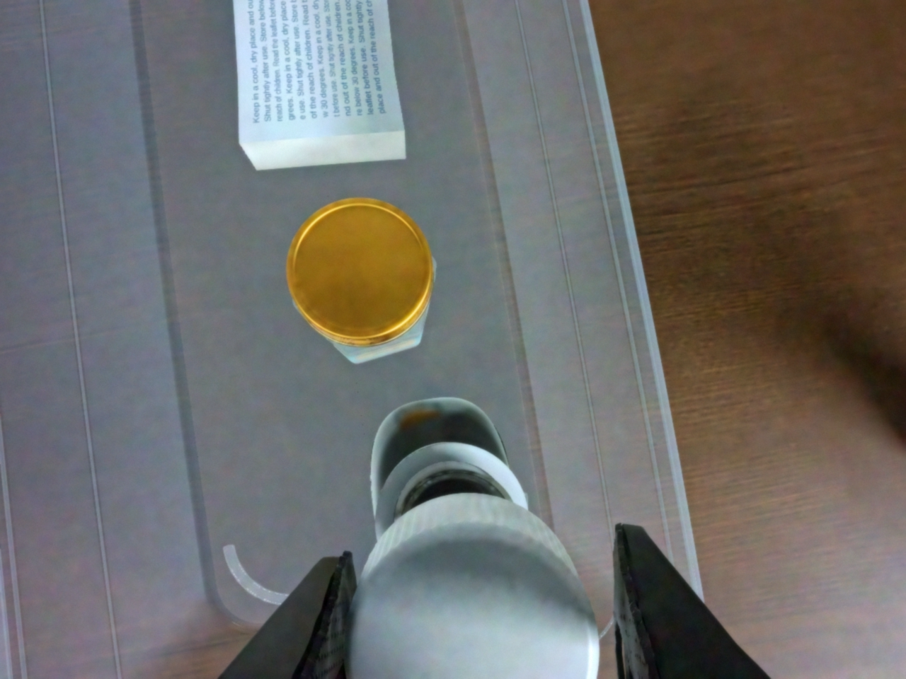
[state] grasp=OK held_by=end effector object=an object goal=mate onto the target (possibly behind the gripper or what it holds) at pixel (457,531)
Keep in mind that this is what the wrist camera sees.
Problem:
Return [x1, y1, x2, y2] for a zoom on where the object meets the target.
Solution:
[260, 279, 660, 679]
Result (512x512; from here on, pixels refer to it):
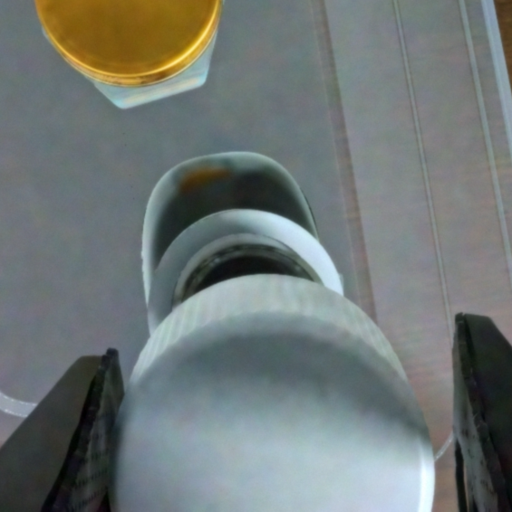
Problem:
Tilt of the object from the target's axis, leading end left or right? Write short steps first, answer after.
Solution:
Leading end at (267, 414)
10 mm back along its center line: (269, 452)
If it were straight, that would be at (276, 439)
The difference has a component of 6.6 px left
At about 10.46 px/mm, that's 6.6 / 10.46 = 0.6 mm
Its rear end leans asin(0.6 / 10) = 3° that way, so its leading end points right
So: Right
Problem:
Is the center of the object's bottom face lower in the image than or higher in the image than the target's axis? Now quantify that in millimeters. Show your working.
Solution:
Leading end at (267, 414), target at (252, 323)
Gap along the axis ≈ 25.6 mm
Pushed straight on, it lands at (252, 368)
Its miss has a component of 45.2 px down in the image
Scale that way ≈ 7.64 px/mm
Offset = 45.2 / 7.64 = 5.9 mm
So: 5.9 mm lower
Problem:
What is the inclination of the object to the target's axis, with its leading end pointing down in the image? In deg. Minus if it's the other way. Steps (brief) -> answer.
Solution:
Leading end at (267, 414)
10 mm back along its center line: (269, 452)
If it were straight, that would be at (276, 439)
The difference has a component of 13.3 px down in the image
At about 10.93 px/mm, that's 13.3 / 10.93 = 1.2 mm
Its rear end leans asin(1.2 / 10) = 7° that way, so its leading end points up in the image
So: -7
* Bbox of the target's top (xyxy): [170, 240, 333, 407]
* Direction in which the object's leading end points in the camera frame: [0.01, 0.01, 1.00]
